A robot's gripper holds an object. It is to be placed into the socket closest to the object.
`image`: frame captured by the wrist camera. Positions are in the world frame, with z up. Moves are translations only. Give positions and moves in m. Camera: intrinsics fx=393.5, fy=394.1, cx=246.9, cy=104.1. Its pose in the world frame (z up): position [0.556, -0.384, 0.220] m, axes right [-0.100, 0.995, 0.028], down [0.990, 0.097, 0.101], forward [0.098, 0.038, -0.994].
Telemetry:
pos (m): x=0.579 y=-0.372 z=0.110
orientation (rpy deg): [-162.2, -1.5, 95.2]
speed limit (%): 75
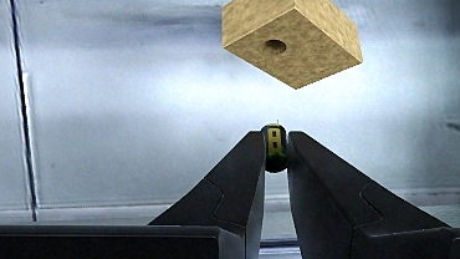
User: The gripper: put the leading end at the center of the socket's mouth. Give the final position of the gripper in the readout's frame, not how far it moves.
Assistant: x=0.554 y=-0.373 z=0.092

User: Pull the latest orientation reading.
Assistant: [-162.2, -1.5, 95.2]
